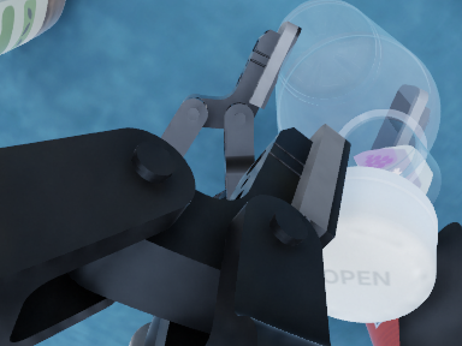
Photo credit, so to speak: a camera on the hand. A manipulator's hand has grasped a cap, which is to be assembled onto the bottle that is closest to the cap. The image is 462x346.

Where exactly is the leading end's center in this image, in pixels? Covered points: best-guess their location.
(365, 225)
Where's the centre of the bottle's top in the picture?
(381, 157)
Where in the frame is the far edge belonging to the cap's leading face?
(388, 273)
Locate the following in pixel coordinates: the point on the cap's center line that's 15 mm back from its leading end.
(356, 270)
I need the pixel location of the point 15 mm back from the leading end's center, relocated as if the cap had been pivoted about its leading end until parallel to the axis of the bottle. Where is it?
(379, 265)
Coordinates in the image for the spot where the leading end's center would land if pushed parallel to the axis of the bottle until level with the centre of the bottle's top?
(341, 158)
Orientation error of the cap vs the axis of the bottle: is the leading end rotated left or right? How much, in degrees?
right, 19°
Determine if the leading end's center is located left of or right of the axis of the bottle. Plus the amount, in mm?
left, 11 mm
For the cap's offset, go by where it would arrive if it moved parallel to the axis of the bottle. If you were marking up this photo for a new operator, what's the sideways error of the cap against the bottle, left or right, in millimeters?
Left, 11 mm
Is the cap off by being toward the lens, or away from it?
Toward the lens, 5 mm.
